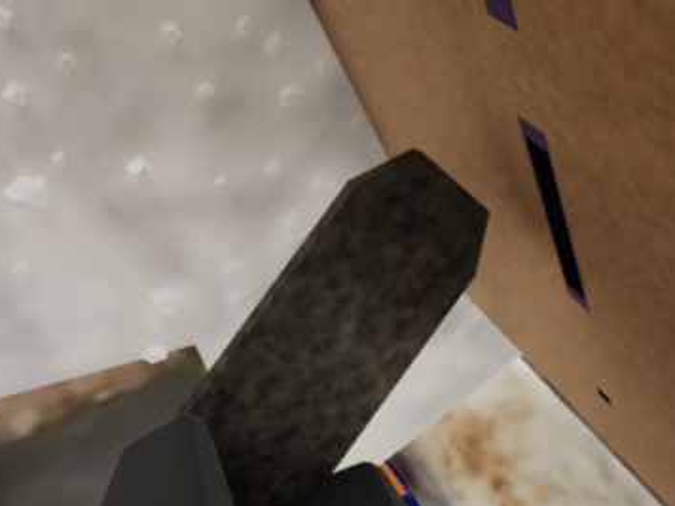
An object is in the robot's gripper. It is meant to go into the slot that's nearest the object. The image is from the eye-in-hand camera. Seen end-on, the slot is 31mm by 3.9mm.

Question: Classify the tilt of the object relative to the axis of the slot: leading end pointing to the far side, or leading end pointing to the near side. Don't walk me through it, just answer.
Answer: Near side
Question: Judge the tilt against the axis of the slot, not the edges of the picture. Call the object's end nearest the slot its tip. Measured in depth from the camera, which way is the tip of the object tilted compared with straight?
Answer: Toward the camera
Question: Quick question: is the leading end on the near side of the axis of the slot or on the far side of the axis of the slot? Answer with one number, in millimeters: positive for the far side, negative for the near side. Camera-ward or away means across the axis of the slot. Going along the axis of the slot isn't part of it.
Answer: 3.9
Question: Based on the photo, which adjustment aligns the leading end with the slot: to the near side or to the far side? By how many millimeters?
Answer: 3.9 mm to the near side
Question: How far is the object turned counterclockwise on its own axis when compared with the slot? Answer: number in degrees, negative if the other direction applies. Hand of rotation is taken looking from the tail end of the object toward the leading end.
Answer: 9
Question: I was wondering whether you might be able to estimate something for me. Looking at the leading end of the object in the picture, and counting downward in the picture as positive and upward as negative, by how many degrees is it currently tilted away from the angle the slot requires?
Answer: -17°
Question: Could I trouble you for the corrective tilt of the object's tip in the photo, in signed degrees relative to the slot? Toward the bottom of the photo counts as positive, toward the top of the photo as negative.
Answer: +17°
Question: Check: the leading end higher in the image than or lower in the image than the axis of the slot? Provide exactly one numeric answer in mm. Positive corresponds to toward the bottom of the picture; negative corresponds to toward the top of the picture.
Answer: -12.9
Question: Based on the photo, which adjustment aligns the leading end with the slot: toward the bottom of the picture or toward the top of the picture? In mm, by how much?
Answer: 12.9 mm down
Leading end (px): [453, 181]
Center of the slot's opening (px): [558, 227]
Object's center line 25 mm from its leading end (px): [342, 333]
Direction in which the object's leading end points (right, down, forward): [0.56, -0.80, -0.22]
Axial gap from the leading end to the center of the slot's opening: 5.8 mm
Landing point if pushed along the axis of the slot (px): [489, 153]
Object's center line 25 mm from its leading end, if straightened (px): [302, 296]
